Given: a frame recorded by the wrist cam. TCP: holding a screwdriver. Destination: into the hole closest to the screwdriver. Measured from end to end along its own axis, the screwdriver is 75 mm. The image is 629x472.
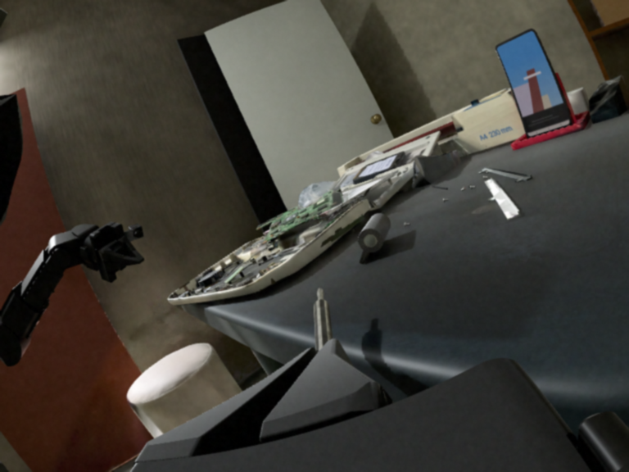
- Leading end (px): [320, 288]
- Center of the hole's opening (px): [370, 240]
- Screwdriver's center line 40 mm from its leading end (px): [324, 341]
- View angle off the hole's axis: 21 degrees
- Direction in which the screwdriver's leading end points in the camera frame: [-0.03, -0.38, 0.93]
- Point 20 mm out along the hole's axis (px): [365, 250]
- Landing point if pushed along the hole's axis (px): [358, 235]
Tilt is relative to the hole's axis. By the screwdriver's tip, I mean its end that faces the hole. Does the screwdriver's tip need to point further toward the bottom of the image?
Yes
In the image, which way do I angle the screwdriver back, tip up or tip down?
Tip down
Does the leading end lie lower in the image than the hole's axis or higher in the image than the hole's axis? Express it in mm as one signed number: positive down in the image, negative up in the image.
-3
